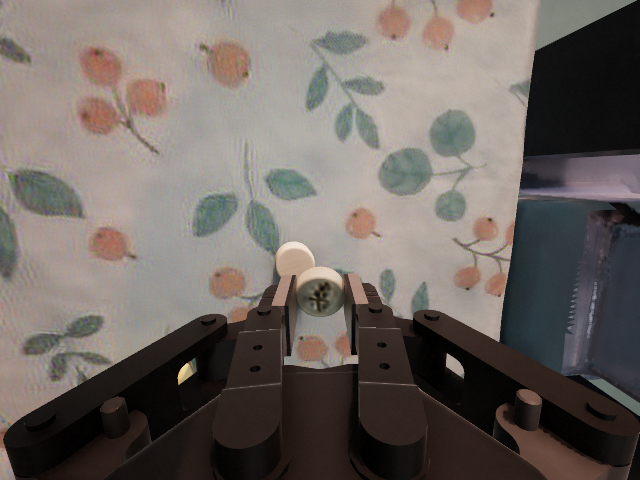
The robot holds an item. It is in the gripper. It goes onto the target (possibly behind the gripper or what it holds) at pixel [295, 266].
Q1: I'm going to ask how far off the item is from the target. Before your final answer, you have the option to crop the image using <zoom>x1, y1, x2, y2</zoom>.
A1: <zoom>250, 240, 370, 360</zoom>
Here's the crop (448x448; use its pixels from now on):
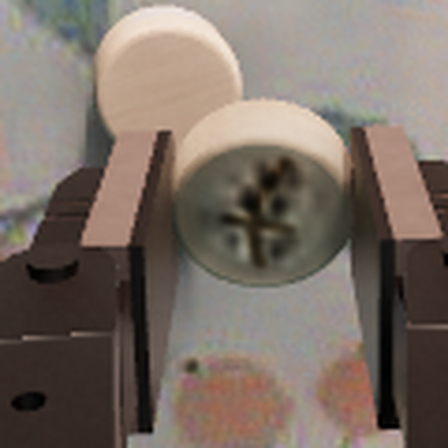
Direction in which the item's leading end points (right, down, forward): [0.01, -0.42, 0.91]
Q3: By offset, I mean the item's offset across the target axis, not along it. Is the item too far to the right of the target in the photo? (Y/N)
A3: Y
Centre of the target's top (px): [168, 97]
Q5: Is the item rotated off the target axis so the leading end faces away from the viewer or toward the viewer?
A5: Toward
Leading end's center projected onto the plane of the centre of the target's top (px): [240, 95]
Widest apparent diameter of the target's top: 145 px
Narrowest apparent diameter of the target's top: 138 px
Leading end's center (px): [262, 173]
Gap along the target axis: 37.8 mm
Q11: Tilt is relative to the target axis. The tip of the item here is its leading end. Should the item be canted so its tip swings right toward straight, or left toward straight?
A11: Left
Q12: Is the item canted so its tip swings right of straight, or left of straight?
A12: Right
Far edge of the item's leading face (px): [276, 245]
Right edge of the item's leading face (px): [351, 163]
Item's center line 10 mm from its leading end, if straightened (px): [270, 200]
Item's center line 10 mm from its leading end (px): [262, 216]
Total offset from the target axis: 11.9 mm
